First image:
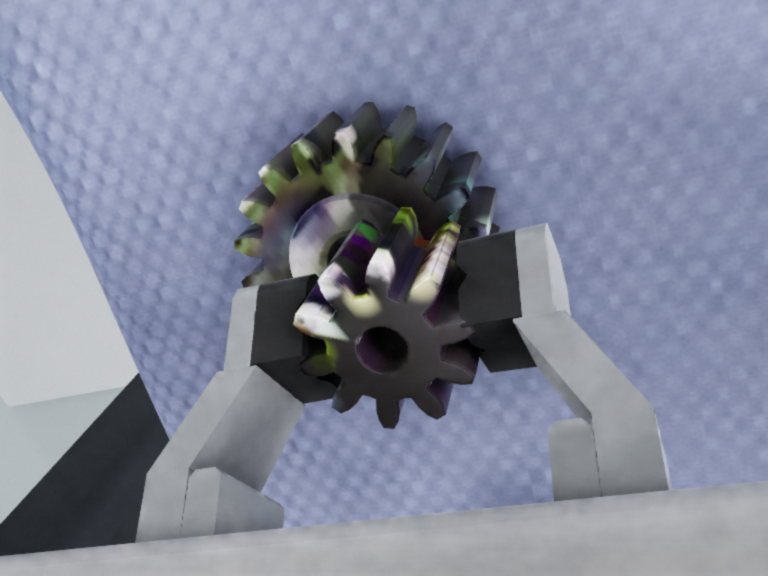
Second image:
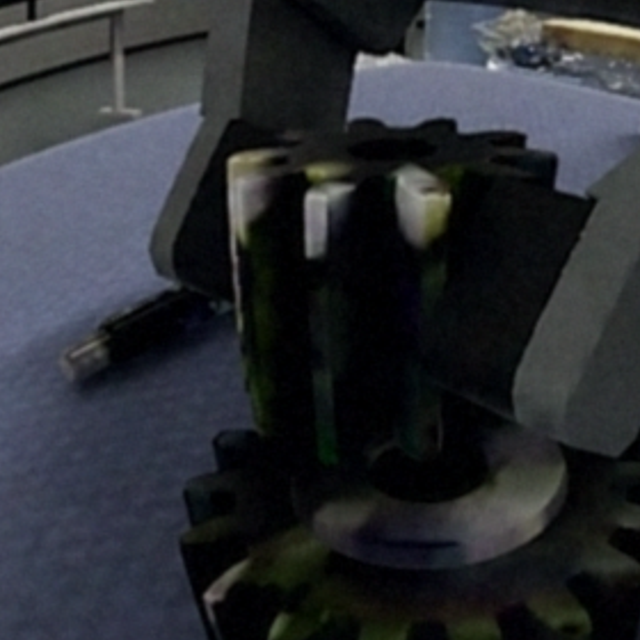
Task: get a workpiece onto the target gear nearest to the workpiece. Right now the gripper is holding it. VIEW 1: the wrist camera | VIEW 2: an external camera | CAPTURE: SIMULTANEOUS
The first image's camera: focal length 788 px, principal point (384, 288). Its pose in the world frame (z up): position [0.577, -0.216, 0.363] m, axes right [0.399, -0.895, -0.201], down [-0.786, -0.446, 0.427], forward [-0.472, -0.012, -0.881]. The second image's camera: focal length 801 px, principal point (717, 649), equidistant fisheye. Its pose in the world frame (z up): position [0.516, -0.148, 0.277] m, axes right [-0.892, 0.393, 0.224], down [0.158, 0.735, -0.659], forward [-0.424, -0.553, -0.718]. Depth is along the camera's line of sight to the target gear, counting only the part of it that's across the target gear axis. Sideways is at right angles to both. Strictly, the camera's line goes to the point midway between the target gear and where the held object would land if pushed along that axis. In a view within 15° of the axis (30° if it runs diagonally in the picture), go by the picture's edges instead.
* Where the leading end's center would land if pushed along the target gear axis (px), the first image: (413, 277)
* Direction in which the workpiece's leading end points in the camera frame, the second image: [-0.23, 0.65, 0.72]
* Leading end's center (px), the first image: (411, 283)
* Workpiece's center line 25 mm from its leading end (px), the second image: (393, 148)
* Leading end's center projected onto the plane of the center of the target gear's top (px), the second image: (387, 403)
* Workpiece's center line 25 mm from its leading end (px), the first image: (382, 350)
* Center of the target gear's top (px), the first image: (356, 265)

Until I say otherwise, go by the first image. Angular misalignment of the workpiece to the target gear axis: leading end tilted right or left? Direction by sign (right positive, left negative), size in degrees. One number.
+1

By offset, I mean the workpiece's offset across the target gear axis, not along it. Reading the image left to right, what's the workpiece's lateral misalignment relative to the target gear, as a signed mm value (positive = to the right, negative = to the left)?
+10.7 mm

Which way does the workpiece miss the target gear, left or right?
right
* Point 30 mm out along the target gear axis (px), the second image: (443, 147)
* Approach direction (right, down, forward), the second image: [-0.22, 0.66, 0.72]
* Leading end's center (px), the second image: (386, 383)
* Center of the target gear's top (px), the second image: (429, 457)
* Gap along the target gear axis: 2.5 mm
